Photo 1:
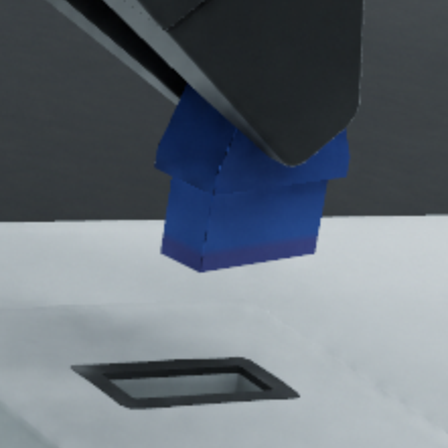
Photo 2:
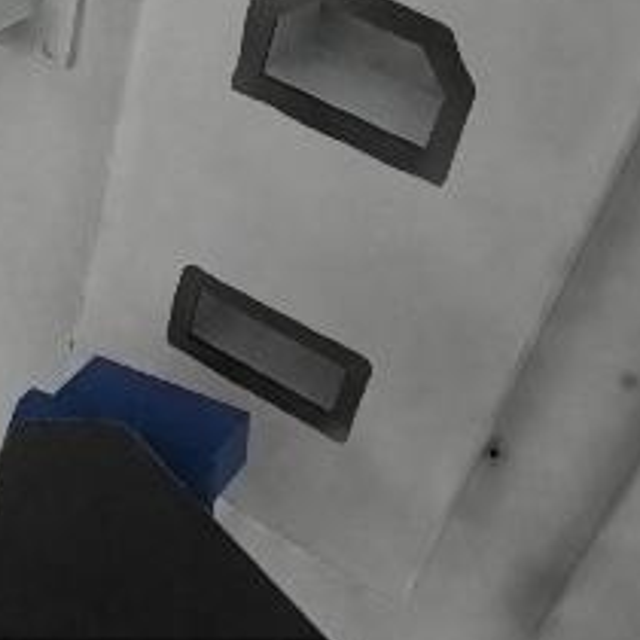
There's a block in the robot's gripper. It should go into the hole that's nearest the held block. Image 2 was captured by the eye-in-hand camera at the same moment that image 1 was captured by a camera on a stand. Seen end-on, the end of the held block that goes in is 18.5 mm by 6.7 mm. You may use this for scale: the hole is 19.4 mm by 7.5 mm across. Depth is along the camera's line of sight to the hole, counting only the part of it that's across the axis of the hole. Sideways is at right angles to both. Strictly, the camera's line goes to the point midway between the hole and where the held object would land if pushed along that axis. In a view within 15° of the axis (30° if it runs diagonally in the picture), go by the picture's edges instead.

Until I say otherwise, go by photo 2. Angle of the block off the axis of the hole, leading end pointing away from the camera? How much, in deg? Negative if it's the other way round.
0
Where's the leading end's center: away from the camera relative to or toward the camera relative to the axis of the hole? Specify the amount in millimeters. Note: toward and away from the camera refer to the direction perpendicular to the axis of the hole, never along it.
0 mm
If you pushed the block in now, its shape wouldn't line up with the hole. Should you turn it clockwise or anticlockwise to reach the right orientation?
Turn it clockwise.
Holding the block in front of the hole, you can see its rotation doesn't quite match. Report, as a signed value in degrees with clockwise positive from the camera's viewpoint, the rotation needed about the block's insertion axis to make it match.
+11 degrees
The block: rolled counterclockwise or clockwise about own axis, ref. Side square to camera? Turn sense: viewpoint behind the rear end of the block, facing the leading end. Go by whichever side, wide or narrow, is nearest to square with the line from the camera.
counterclockwise
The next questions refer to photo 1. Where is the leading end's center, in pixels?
(238, 253)
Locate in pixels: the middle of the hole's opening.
(188, 382)
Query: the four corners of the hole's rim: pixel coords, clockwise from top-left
(99, 373), (239, 366), (275, 390), (133, 399)
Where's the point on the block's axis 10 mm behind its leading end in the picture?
(252, 170)
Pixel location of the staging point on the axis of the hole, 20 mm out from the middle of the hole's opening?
(220, 218)
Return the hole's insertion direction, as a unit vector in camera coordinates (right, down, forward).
[-0.20, 0.92, 0.33]
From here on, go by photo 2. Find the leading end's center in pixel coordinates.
(169, 407)
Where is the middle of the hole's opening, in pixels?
(263, 352)
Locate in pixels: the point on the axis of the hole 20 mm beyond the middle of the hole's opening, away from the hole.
(170, 446)
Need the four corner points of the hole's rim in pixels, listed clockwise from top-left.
(199, 287), (347, 369), (329, 418), (185, 336)
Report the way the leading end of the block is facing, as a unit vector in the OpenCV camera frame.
[0.51, -0.45, 0.73]
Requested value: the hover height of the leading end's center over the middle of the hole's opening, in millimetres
16 mm
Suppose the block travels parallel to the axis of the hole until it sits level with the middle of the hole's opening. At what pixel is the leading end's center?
(243, 335)
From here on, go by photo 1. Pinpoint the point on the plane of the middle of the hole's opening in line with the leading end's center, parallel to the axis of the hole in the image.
(212, 383)
